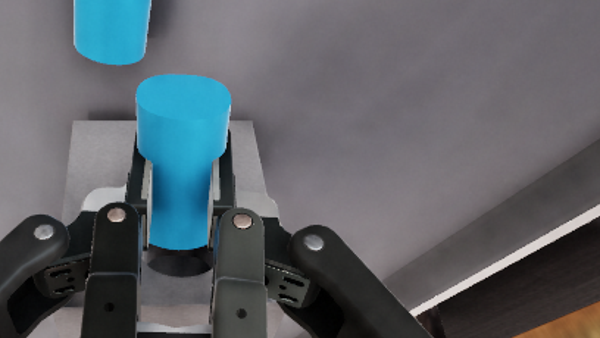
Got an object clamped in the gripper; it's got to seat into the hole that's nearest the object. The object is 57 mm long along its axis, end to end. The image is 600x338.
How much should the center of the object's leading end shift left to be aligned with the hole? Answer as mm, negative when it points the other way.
-2.0
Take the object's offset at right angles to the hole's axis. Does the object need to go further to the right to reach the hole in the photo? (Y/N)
Y
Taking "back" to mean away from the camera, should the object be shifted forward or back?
forward
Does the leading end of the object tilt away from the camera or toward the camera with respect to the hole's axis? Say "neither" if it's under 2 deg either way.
toward
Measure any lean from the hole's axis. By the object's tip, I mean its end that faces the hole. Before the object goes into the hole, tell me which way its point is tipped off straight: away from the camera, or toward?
Toward
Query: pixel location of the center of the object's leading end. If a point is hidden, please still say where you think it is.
[178, 224]
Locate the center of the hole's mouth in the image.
[181, 248]
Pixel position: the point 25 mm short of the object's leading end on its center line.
[182, 175]
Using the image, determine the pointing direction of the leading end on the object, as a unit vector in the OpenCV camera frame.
[-0.06, 0.72, 0.69]
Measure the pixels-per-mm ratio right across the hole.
2.6
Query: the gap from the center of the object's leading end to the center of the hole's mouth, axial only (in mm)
11.6 mm
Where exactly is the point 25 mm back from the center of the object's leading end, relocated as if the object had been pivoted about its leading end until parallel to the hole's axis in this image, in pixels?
[181, 181]
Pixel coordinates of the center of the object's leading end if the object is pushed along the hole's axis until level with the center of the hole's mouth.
[176, 241]
